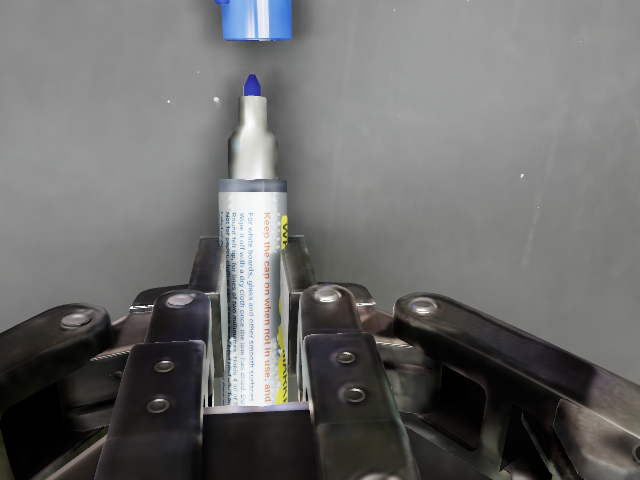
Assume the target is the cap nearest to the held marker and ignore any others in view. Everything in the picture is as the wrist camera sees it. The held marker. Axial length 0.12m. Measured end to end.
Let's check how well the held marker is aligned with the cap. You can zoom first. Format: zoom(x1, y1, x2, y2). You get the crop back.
zoom(140, 0, 320, 180)
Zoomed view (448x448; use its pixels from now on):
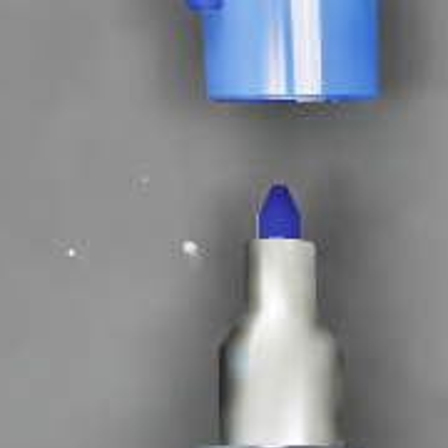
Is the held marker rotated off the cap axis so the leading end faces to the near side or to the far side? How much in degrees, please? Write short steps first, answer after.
If it were straight, the held marker would be seen about 92° from end-on
It's seen about 78° from end-on
Its back end leans 92 - 78 = 14° to the near side, so its leading end points to the far side
Answer: 14 degrees to the far side
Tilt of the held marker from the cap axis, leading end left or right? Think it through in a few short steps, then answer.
Leading end at (279, 183)
20 mm back along its center line: (280, 377)
If it were straight, that would be at (287, 375)
The difference has a component of 6.3 px left
At about 9.42 px/mm, that's 6.3 / 9.42 = 0.7 mm
Its back end leans asin(0.7 / 20) = 2° that way, so its leading end points right
Answer: right
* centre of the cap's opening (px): (293, 99)
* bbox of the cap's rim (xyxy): [229, 98, 356, 101]
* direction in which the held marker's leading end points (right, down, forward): [0.00, -1.00, -0.07]
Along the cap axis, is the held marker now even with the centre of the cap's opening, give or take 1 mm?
no
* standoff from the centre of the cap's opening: 8.2 mm
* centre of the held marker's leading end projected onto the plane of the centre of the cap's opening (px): (275, 99)
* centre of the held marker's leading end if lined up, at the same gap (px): (296, 182)
